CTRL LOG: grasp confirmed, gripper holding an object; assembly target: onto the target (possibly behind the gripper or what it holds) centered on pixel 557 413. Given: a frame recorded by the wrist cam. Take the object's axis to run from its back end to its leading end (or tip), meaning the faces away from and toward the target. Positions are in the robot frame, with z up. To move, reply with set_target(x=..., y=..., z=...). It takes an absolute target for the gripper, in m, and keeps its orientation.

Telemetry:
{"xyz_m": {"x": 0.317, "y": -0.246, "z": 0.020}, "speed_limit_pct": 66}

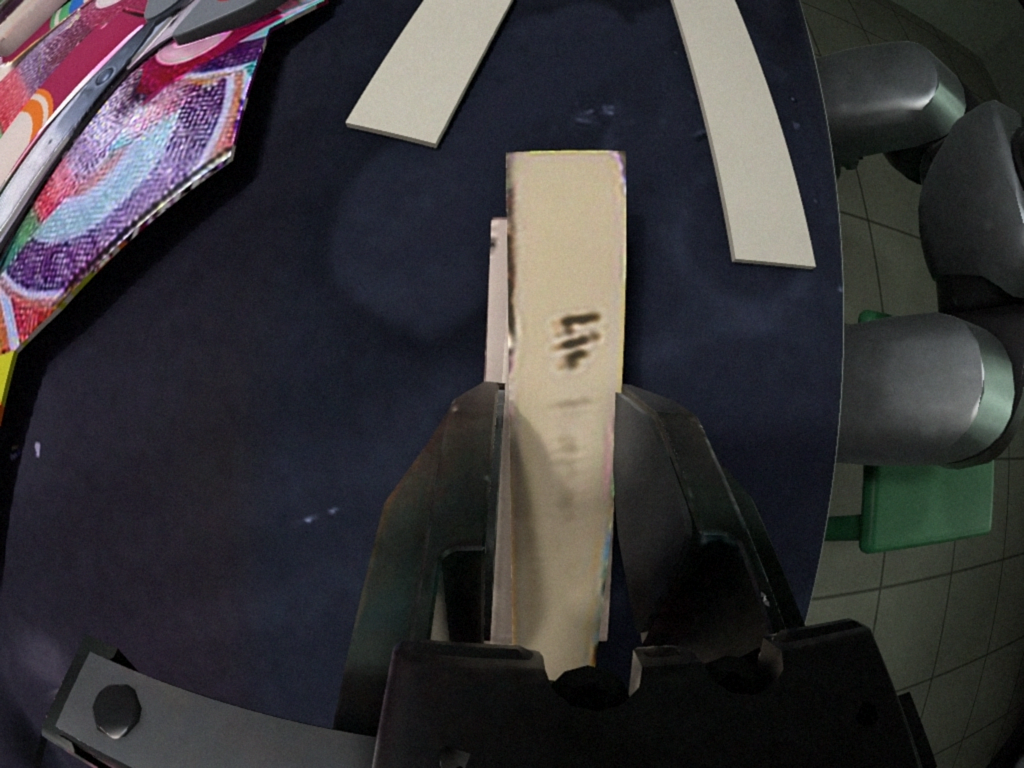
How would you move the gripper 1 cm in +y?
set_target(x=0.317, y=-0.236, z=0.020)
